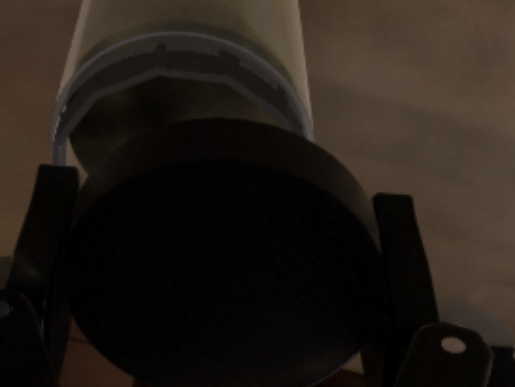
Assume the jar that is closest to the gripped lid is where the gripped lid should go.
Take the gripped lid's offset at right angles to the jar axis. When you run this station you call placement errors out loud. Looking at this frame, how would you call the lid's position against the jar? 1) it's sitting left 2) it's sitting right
2

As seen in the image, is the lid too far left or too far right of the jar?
Too far right

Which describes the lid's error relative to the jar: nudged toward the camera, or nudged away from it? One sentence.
It's nudged away from the camera.

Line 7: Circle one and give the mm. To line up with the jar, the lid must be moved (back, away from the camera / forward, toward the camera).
Forward, toward the camera, 3.6 mm

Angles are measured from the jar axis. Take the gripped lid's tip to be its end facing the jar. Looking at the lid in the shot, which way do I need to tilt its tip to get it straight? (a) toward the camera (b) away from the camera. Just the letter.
b

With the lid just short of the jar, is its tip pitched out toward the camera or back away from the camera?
Out toward the camera

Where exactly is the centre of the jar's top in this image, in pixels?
[178, 186]

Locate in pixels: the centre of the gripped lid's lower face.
[224, 243]

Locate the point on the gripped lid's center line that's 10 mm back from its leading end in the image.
[223, 281]

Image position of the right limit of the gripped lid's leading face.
[378, 254]

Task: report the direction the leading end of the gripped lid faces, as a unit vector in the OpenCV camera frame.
[0.03, -0.59, 0.80]

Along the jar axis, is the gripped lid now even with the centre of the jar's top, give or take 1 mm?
No

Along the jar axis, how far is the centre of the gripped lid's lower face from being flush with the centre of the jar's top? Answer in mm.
11.4 mm

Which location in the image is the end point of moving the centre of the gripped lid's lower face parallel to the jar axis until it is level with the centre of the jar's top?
[225, 206]

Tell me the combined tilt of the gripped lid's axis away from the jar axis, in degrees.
3°
